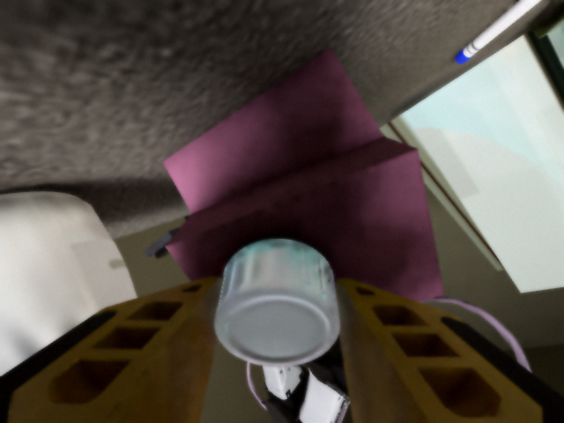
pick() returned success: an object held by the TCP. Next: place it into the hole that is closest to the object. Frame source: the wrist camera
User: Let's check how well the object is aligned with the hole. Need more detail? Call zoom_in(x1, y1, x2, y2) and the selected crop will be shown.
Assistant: zoom_in(170, 160, 400, 390)
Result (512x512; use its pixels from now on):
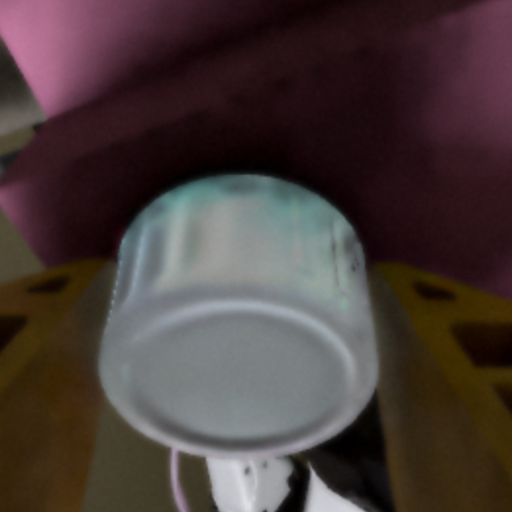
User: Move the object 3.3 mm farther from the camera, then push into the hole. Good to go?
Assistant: No. Swing the object's back end 4° closer to the camera, pivoting on its leading end. Then make that move, and guide it straight in.
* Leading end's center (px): (241, 273)
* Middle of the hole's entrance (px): (238, 275)
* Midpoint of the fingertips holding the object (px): (239, 283)
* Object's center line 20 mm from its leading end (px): (238, 367)
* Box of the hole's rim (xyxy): [110, 165, 365, 365]
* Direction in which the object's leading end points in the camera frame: [0.01, -0.48, 0.88]
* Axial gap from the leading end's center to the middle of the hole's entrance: 3.0 mm
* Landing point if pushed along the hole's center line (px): (241, 262)
